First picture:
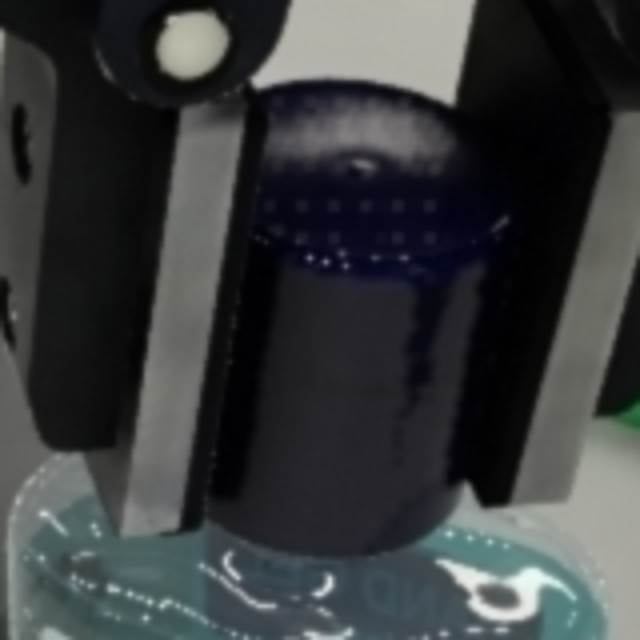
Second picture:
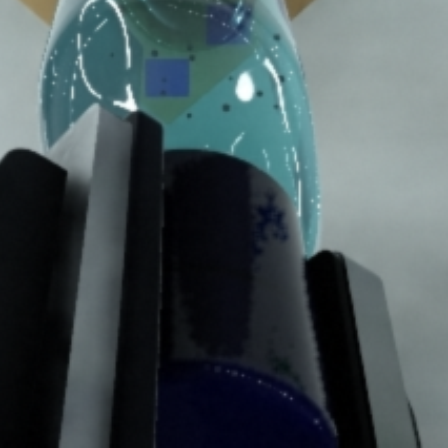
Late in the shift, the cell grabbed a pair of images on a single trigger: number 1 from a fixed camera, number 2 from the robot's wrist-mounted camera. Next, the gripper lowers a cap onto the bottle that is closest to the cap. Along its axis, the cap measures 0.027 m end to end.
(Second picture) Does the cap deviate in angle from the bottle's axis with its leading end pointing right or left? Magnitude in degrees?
0 deg

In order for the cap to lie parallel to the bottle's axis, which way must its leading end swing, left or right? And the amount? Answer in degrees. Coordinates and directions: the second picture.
0 deg

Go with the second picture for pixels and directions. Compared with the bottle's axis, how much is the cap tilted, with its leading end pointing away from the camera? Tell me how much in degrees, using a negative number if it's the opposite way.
-6

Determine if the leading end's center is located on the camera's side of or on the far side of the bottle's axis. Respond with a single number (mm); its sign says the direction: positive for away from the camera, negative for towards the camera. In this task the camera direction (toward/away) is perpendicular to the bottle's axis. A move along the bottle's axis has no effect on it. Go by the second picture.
0

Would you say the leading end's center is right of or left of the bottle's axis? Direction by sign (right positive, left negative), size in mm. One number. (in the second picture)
0
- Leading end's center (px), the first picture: (313, 460)
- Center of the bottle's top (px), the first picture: (308, 507)
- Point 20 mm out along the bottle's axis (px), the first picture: (319, 286)
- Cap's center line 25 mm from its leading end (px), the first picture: (358, 185)
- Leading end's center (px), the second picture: (185, 236)
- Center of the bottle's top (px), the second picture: (185, 208)
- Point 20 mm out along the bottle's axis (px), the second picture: (187, 343)
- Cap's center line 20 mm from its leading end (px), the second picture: (187, 402)
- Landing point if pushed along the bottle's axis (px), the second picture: (185, 210)
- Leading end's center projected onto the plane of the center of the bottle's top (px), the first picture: (311, 508)
